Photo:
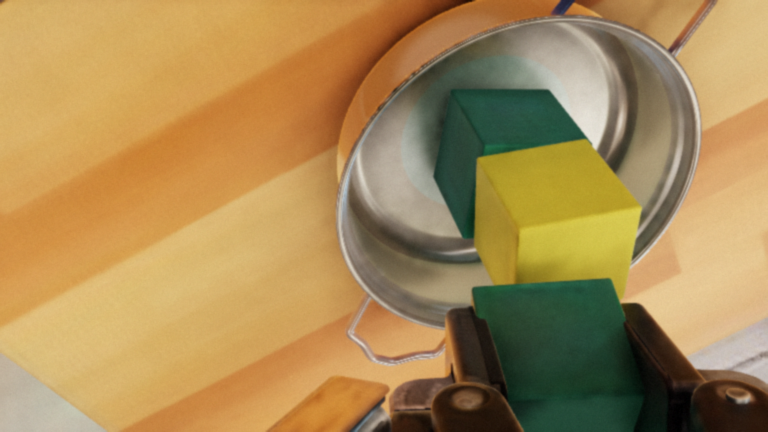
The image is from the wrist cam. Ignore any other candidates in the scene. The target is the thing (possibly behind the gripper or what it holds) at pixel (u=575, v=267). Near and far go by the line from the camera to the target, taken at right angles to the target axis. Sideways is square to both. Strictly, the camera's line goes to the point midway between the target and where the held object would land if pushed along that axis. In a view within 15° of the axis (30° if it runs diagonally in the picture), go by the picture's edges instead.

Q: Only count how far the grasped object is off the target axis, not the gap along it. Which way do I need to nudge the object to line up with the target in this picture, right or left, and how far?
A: Right, 14.1 mm

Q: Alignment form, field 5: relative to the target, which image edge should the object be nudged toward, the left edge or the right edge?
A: Right edge

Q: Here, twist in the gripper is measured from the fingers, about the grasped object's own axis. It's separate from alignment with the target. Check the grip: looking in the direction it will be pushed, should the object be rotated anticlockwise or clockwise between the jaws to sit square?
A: It should be rotated clockwise between the jaws.

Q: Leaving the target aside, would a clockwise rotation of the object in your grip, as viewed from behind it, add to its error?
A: No

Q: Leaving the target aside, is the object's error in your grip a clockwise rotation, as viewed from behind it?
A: No

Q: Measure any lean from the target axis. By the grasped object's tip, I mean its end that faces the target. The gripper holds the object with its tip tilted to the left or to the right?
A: The tip is tilted to the right.

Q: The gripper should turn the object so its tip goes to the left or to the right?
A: So the tip goes to the left.

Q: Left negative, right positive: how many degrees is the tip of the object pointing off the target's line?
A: 11°
